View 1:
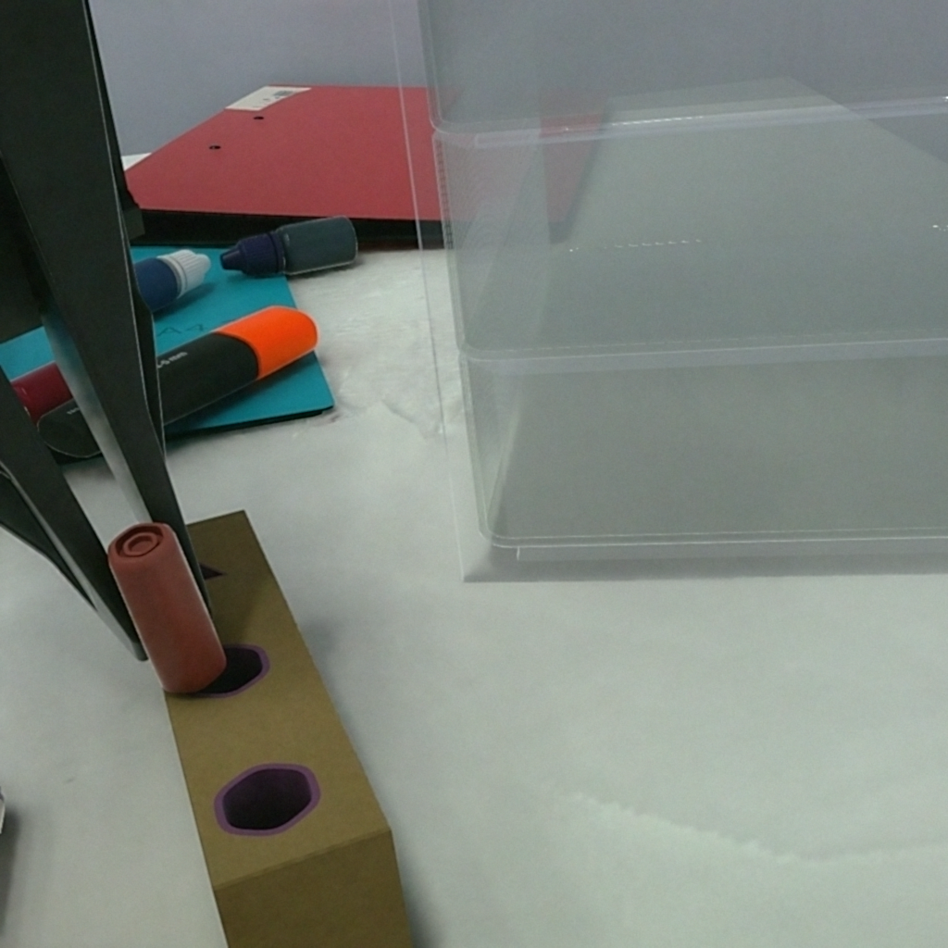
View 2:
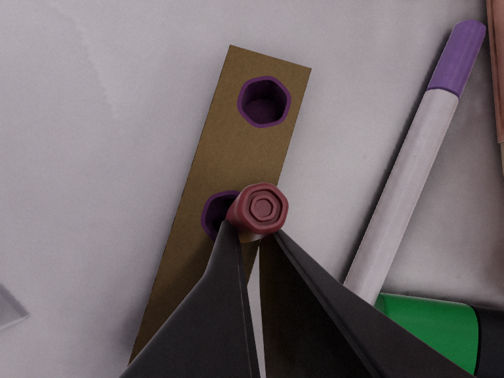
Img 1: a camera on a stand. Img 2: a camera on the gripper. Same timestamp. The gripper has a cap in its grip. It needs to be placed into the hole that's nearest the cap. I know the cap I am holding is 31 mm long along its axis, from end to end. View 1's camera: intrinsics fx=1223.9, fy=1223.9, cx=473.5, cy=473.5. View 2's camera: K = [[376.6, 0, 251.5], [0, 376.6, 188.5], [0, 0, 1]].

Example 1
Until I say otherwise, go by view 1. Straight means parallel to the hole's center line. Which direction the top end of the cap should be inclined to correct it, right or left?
It should be inclined to the right.
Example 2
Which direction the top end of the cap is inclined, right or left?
It is inclined to the left.
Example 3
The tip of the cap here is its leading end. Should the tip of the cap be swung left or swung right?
It should be swung left.
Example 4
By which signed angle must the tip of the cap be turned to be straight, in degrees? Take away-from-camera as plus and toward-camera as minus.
-8°
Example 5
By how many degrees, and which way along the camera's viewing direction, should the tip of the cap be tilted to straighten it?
8° toward the camera
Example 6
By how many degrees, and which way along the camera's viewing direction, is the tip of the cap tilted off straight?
8° away from the camera
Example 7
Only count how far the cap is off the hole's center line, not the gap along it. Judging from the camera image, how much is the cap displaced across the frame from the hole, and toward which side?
5.3 mm toward the left
